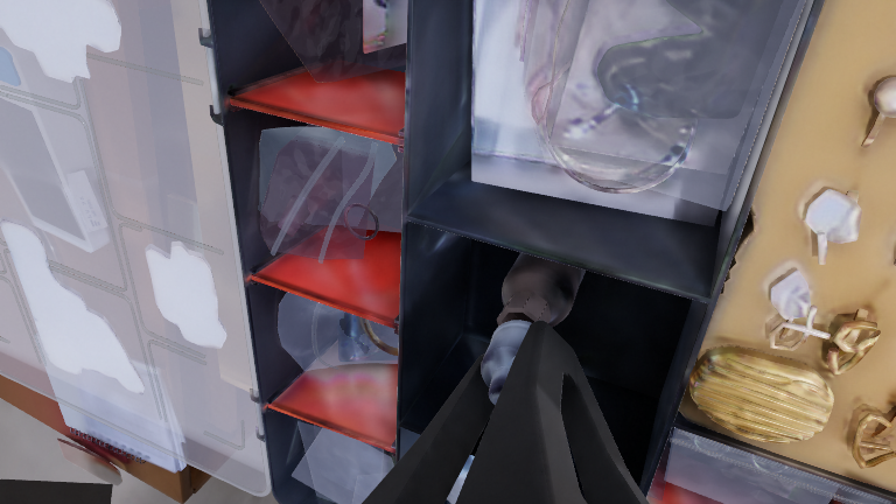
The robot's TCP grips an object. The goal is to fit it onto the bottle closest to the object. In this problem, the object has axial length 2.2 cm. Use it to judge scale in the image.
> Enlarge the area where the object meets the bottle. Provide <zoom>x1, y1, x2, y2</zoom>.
<zoom>460, 280, 580, 400</zoom>
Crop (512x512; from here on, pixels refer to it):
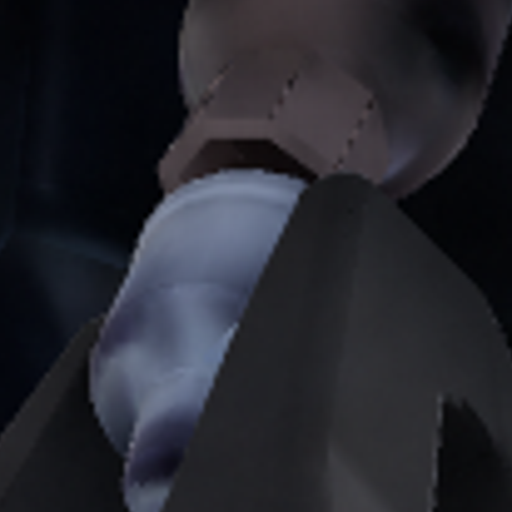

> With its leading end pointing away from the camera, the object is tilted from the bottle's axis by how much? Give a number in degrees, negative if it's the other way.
5

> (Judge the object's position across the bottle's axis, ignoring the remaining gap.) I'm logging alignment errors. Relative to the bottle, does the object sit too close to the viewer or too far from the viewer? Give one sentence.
It sits too far from the viewer.

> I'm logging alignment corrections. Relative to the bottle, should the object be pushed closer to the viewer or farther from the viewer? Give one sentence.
It should be pushed closer to the viewer.

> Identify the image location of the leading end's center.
[273, 286]

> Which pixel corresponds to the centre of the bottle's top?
[253, 200]

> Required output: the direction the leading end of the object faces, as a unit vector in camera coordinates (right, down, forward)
[0.35, -0.41, 0.84]
